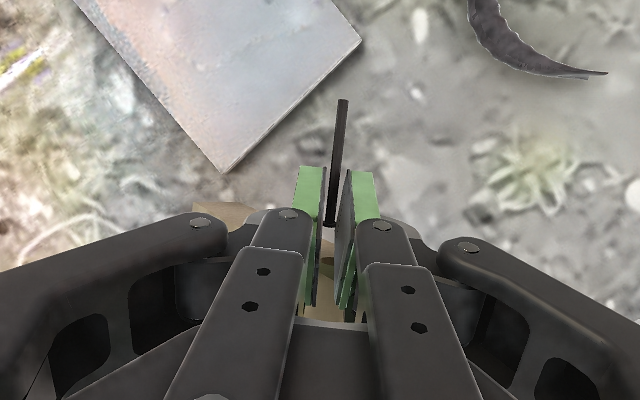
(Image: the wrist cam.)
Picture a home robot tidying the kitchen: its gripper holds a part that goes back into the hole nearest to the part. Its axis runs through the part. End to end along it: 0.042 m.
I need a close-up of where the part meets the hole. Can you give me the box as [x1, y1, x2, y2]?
[220, 130, 400, 310]
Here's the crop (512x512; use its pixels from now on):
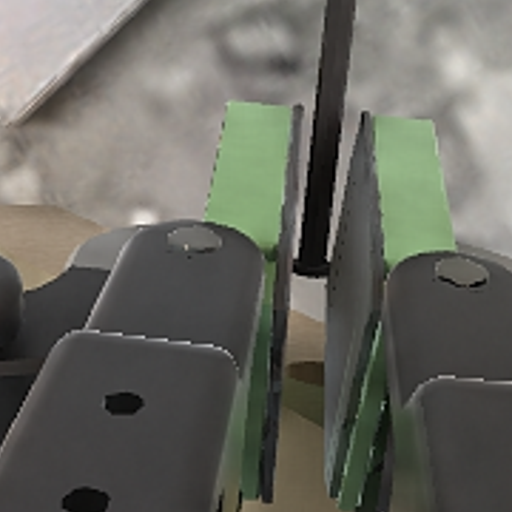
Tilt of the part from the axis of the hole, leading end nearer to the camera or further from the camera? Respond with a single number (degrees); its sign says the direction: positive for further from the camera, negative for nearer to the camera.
+4.6
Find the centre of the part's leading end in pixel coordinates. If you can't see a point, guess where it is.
(310, 272)
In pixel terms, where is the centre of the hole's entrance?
(325, 374)
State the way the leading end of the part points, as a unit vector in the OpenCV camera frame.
[-0.10, 0.97, 0.21]
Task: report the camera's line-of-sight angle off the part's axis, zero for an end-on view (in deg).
74.3°
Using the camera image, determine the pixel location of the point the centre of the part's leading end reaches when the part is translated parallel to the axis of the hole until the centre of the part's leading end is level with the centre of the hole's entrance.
(299, 371)
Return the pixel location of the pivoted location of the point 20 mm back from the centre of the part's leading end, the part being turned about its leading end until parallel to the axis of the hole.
(329, 105)
